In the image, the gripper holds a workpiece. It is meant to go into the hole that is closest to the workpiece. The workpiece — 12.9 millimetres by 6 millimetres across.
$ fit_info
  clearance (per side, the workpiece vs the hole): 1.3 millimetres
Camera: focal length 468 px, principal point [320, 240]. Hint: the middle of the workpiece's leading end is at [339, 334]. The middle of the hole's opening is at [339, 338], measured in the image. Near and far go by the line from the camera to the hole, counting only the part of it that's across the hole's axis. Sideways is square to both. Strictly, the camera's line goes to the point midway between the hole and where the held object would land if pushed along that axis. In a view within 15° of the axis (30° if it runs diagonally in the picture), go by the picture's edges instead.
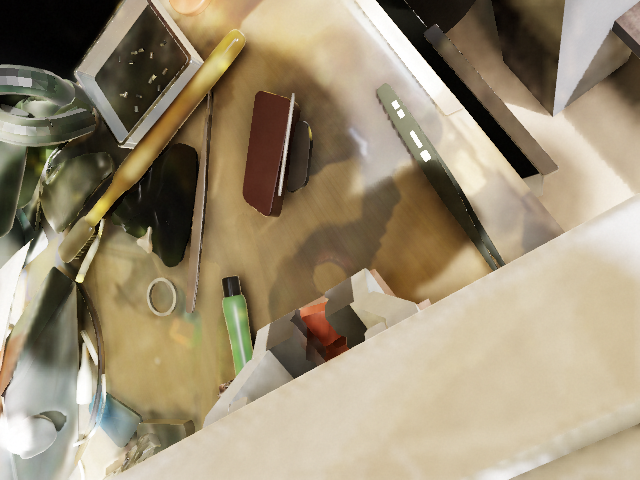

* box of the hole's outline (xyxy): [320, 323, 359, 354]
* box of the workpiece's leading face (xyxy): [323, 321, 355, 348]
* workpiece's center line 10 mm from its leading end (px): [320, 313]
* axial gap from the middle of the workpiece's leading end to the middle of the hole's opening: 3.2 mm
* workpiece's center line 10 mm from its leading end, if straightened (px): [320, 312]
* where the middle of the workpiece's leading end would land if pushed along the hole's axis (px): [344, 340]

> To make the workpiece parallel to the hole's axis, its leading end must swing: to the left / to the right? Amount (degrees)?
1° left

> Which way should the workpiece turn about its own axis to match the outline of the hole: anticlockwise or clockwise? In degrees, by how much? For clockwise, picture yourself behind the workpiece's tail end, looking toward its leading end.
15° clockwise

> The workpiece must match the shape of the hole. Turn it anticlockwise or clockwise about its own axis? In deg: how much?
15° clockwise

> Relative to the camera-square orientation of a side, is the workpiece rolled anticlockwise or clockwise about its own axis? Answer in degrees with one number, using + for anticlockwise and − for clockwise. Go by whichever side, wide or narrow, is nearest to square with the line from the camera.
-16

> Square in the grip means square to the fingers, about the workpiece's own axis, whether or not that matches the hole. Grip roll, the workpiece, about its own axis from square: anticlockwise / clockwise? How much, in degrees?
5° anticlockwise

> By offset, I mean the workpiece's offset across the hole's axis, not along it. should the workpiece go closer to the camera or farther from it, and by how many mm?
farther from the camera, 3.3 mm

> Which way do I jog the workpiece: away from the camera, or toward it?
away
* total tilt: 2°
